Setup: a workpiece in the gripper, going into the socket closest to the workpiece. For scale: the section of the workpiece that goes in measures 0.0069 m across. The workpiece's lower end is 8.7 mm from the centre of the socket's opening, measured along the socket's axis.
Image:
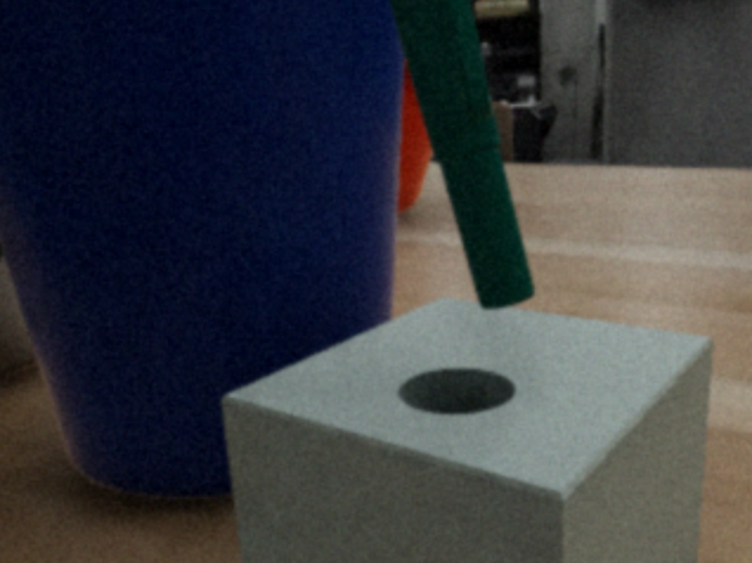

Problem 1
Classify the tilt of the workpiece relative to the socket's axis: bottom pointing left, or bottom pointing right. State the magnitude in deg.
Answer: Right, 14°
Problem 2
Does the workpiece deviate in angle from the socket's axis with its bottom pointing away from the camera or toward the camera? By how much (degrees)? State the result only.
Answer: Toward, 9°
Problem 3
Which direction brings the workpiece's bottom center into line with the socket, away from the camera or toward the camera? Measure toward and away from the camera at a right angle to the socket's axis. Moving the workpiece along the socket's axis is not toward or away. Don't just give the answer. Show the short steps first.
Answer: Bottom at [508, 303], socket at [456, 389]
Gap along the axis ≈ 8.7 mm
Pushed straight in, it lands at [509, 380]
Its miss has a component of 8.3 px away from the camera
Scale that way ≈ 3.61 px/mm
Offset = 8.3 / 3.61 = 2.3 mm
Answer: Toward
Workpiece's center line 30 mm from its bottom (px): [433, 17]
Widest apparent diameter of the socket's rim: 117 px
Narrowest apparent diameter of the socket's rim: 46 px
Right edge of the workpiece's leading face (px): [536, 296]
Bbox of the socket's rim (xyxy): [398, 368, 514, 414]
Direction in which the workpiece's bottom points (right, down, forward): [0.26, 0.96, 0.12]
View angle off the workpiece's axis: 82°
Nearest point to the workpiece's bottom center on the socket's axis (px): [454, 311]
